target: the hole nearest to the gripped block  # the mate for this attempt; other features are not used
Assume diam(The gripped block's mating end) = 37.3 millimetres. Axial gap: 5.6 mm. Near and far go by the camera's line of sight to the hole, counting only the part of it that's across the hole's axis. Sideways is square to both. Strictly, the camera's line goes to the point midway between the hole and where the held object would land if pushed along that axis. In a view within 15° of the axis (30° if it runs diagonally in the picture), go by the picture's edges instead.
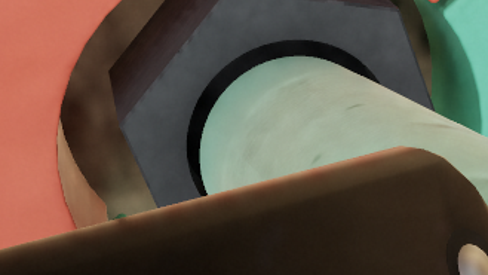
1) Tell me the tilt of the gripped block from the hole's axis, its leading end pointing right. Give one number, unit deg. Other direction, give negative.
-6
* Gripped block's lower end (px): x=295, y=151
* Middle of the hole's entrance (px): x=292, y=141
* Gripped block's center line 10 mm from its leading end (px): x=307, y=161
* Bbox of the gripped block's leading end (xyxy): [199, 56, 386, 245]
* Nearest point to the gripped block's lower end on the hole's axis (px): x=298, y=151
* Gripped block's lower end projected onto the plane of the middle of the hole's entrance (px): x=289, y=141
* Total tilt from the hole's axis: 9 degrees
